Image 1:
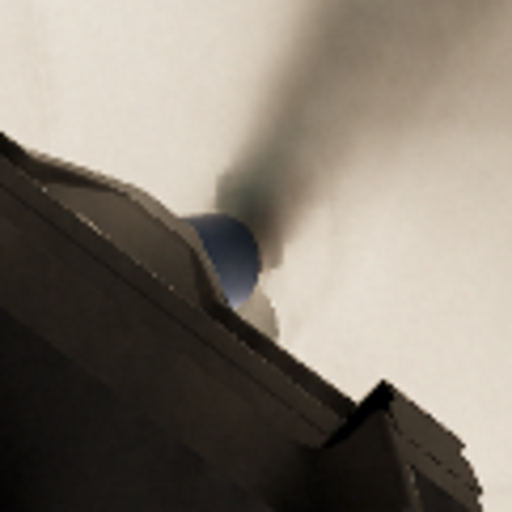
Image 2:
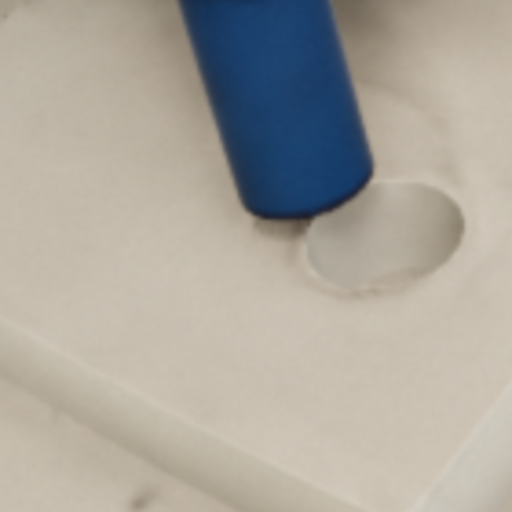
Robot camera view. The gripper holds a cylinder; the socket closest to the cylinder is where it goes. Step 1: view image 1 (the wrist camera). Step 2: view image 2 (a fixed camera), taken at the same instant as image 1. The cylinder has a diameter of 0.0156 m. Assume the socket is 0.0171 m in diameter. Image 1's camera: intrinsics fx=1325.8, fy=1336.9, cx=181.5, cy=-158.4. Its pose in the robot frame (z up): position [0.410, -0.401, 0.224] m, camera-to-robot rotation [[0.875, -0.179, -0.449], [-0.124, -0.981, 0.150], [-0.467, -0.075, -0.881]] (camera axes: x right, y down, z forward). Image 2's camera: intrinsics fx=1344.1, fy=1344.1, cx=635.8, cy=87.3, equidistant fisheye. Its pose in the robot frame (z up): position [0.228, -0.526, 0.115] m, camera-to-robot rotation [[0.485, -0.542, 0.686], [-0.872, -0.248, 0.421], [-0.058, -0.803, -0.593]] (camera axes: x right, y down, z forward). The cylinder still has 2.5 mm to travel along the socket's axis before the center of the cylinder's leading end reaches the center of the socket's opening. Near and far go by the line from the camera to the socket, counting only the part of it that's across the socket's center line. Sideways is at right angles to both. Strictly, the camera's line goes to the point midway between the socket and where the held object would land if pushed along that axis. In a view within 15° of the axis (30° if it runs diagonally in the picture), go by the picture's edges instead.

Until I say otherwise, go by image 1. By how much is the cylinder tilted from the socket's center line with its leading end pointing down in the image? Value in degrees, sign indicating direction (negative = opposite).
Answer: 5
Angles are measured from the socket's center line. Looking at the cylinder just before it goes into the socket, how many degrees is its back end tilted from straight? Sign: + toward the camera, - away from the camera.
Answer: +7°
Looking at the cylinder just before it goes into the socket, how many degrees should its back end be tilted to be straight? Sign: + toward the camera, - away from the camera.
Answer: -7°
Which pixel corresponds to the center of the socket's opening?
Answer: x=230, y=325
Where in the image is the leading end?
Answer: x=218, y=262
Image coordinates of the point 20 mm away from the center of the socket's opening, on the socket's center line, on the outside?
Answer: x=173, y=357
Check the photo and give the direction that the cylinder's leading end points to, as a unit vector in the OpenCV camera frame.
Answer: [0.41, 0.22, 0.89]
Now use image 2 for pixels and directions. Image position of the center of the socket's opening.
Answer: x=384, y=232
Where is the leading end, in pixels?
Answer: x=307, y=183
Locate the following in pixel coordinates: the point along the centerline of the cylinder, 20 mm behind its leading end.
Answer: x=260, y=22
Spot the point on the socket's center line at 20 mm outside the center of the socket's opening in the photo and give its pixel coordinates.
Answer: x=349, y=81
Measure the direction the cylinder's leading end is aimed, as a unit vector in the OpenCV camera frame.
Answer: [0.13, 0.87, 0.48]
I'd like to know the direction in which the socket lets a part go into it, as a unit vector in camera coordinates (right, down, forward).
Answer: [0.06, 0.80, 0.59]
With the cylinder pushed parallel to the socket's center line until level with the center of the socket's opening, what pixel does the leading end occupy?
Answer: x=312, y=200
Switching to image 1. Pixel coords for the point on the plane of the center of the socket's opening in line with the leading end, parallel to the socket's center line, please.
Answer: x=224, y=259
